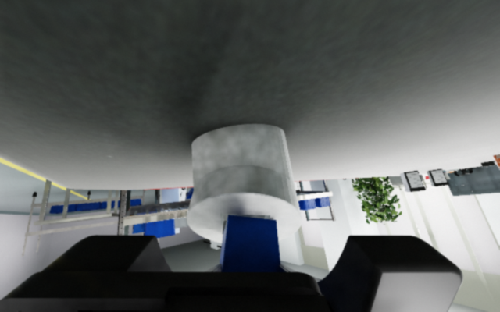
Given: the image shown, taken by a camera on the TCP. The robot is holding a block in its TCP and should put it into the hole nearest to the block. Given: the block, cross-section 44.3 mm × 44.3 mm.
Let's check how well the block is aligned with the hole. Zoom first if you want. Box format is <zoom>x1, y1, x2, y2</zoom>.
<zoom>190, 180, 300, 290</zoom>
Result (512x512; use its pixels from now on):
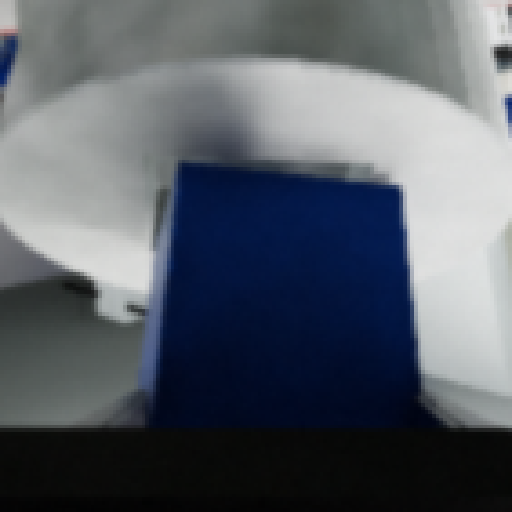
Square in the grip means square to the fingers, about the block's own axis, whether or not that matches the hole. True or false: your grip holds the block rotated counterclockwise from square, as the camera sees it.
False
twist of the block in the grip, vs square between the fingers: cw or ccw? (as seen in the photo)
cw
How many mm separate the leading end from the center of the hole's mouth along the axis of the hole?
2 mm
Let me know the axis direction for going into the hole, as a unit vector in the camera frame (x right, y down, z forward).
[0.00, -0.69, 0.72]
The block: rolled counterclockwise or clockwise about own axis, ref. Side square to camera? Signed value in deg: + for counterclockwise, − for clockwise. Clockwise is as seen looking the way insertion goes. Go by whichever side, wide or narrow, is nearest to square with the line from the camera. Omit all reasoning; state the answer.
-11
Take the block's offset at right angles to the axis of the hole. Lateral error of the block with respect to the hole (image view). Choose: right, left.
Right
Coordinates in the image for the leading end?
(269, 220)
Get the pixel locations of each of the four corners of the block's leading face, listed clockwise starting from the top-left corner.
(178, 159), (403, 185), (343, 269), (153, 251)
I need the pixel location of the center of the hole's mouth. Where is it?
(253, 211)
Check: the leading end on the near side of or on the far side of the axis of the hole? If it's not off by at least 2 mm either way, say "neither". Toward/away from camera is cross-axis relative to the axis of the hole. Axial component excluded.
neither
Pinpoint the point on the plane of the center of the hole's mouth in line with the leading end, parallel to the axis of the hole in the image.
(270, 212)
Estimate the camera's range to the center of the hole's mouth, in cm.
18.4 cm
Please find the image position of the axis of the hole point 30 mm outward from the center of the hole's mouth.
(248, 370)
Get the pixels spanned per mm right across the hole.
4.7
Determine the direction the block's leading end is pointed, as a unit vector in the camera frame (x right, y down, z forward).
[0.01, -0.70, 0.72]
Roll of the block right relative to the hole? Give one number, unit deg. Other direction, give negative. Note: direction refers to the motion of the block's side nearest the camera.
8
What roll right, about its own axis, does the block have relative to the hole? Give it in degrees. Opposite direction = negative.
8
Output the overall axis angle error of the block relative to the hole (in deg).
1°
